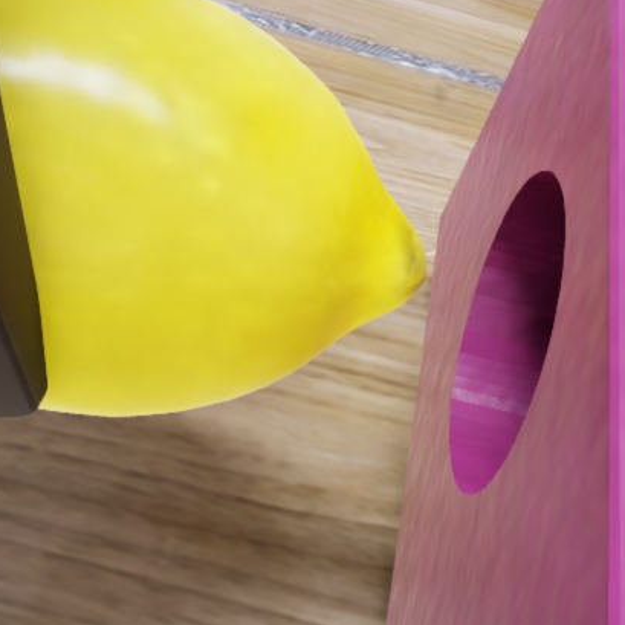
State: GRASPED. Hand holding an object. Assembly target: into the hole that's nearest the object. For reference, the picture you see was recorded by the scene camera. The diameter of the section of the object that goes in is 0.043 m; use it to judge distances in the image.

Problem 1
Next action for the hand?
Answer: Swing the object's back end 2 degrees nearer to the camera, pivoting on its leading end. Move the object 5.1 mm toward the bottom of the picture. Then slide it straight in.
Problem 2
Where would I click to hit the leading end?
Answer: (426, 274)
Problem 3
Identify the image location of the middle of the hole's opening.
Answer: (499, 331)
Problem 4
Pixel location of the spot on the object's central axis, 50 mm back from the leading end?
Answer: (58, 186)
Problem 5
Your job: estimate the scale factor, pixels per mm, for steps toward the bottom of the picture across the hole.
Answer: 7.4
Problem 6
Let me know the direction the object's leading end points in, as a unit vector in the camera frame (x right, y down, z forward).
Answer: [0.97, 0.23, 0.03]
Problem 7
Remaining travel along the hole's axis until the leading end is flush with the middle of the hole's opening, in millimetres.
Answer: 11.6 mm
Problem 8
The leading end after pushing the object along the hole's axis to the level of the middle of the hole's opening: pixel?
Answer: (509, 295)
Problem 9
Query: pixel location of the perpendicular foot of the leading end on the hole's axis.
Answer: (416, 311)
